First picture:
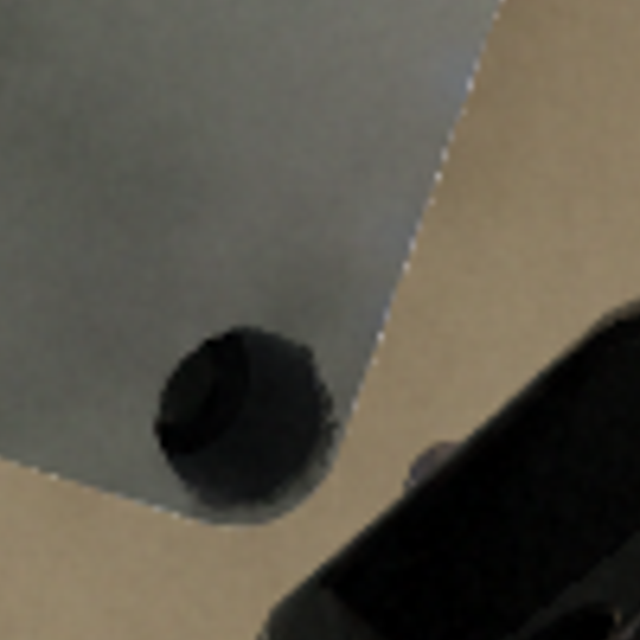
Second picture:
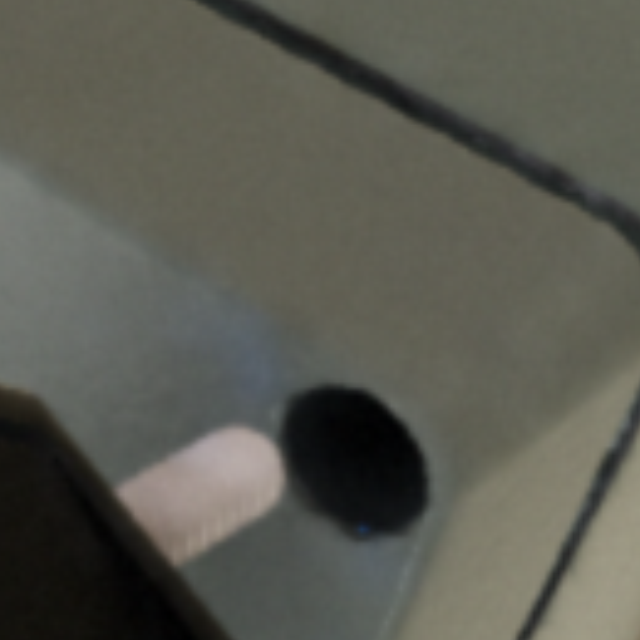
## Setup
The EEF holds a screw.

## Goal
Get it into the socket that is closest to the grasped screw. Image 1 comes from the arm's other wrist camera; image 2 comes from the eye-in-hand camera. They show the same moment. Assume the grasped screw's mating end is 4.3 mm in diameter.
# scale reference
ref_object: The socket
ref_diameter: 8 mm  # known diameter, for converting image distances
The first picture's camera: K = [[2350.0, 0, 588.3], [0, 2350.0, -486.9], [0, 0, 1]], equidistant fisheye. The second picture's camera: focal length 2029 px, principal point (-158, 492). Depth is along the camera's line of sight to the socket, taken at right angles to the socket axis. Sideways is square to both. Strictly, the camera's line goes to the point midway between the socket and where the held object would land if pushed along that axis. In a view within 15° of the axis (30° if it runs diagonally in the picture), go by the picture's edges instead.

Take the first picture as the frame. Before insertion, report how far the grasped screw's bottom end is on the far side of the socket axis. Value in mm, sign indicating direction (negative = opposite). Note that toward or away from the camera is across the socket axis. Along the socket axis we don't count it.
5.0
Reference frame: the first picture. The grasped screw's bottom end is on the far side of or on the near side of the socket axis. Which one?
Far side
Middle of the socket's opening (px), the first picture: (246, 418)
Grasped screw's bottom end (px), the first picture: (439, 484)
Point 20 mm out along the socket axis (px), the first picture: (450, 528)
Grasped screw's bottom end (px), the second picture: (254, 463)
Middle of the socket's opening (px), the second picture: (349, 464)
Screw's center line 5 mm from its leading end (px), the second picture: (181, 506)
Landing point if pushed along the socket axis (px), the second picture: (368, 377)
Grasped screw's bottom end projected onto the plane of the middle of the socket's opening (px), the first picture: (348, 438)
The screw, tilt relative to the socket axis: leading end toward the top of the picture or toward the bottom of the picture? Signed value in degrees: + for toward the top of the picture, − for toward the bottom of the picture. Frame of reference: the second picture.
-5
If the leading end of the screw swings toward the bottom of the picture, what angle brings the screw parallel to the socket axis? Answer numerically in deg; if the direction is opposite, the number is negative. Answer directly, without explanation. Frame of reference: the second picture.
-5
